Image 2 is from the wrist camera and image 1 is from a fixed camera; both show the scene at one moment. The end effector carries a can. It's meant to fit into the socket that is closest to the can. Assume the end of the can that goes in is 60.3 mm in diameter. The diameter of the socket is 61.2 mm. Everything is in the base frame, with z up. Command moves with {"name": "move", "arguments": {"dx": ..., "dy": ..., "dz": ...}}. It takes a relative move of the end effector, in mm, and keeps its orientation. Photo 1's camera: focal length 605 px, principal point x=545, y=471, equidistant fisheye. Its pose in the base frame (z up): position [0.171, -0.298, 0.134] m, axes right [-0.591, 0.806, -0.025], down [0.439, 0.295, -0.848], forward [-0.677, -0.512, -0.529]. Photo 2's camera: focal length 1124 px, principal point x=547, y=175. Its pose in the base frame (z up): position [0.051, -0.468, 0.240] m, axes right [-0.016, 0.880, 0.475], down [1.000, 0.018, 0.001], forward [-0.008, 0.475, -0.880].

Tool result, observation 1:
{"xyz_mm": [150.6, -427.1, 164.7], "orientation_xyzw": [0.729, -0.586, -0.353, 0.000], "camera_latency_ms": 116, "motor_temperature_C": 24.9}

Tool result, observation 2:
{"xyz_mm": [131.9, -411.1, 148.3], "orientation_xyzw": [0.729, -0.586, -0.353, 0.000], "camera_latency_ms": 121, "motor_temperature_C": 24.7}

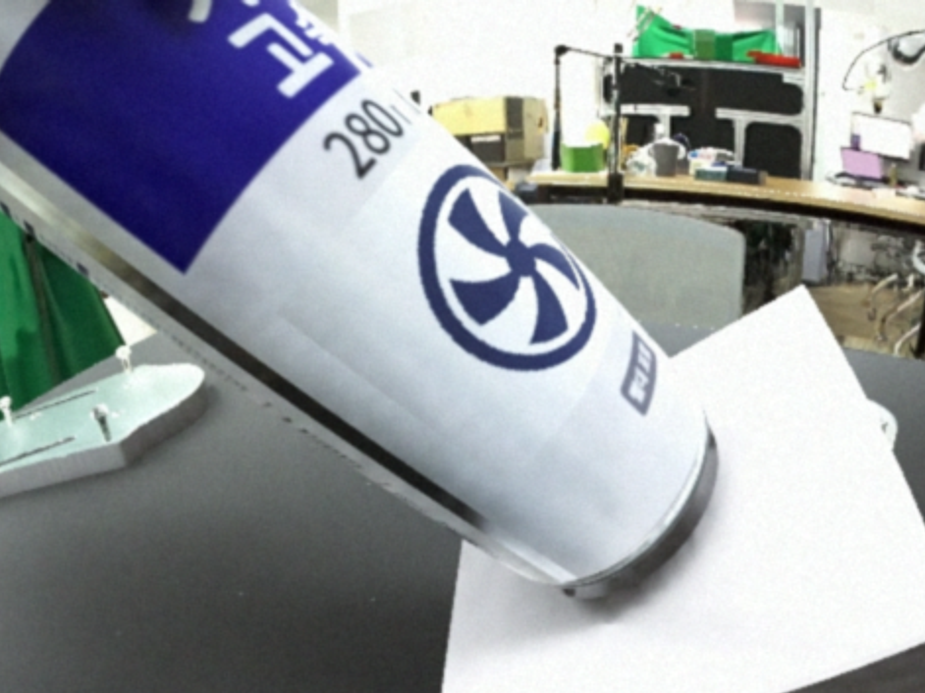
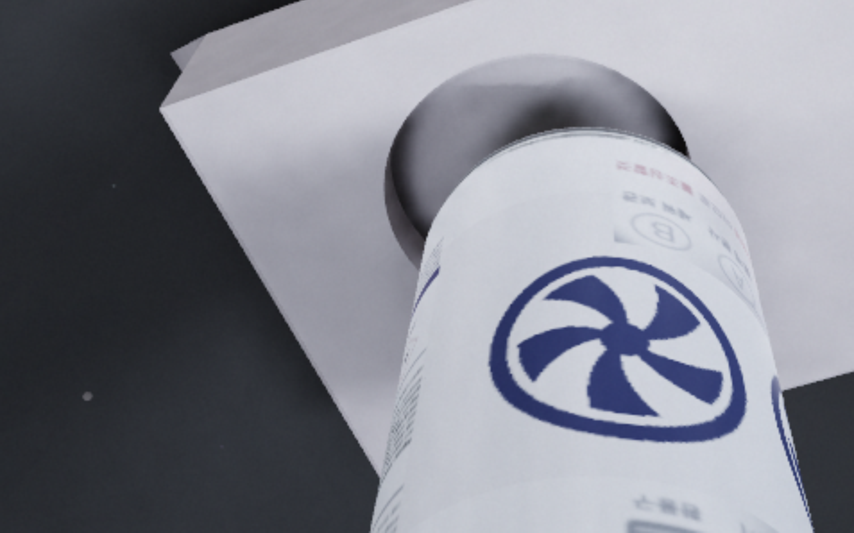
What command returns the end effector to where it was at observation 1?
{"name": "move", "arguments": {"dx": 18.7, "dy": -16.0, "dz": 16.4}}

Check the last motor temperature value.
24.7 C

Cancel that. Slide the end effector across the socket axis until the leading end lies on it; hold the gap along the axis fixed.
{"name": "move", "arguments": {"dx": -4.6, "dy": -9.0, "dz": -1.6}}
